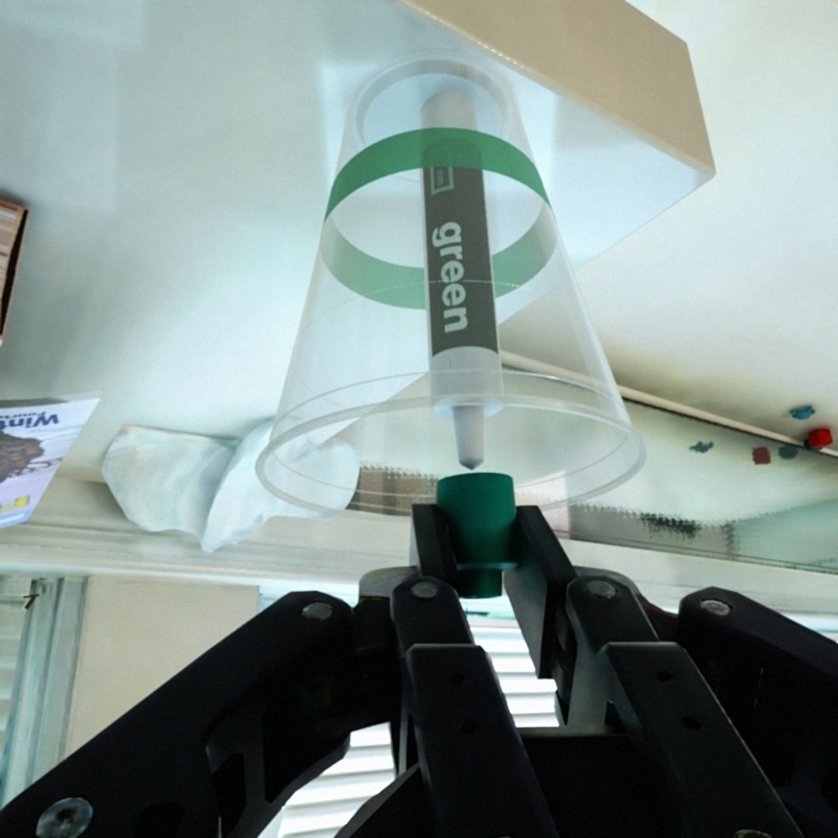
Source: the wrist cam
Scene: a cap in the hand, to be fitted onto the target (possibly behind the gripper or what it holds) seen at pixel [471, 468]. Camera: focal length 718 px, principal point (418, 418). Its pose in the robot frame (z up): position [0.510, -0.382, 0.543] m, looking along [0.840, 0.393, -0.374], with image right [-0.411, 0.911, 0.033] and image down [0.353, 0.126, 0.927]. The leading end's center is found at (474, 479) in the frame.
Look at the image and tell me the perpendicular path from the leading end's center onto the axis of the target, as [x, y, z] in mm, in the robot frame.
[-1.3, -1.2, 0.0]

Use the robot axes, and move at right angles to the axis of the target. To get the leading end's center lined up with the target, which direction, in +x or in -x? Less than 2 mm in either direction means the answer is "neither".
neither

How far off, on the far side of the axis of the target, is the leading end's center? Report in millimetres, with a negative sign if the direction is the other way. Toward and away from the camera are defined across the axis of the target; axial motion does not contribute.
+1.7

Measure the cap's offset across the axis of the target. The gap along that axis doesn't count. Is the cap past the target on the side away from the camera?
Yes

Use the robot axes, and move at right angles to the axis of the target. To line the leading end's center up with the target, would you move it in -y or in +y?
-y

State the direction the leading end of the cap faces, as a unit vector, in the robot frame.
[-0.07, -0.01, -1.00]

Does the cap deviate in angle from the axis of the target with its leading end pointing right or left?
right

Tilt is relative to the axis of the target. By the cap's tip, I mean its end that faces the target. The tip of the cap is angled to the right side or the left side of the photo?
It is angled to the right side.

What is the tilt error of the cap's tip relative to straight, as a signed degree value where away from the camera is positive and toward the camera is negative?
-4°

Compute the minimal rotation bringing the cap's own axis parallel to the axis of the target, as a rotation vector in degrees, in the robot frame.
[1, -4, 0]

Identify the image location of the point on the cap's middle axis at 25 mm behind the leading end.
(478, 587)

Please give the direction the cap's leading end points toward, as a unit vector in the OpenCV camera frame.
[-0.01, -0.95, 0.31]

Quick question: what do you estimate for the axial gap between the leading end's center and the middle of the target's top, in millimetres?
2.3 mm

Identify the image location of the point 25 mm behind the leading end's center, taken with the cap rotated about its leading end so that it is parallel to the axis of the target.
(481, 586)
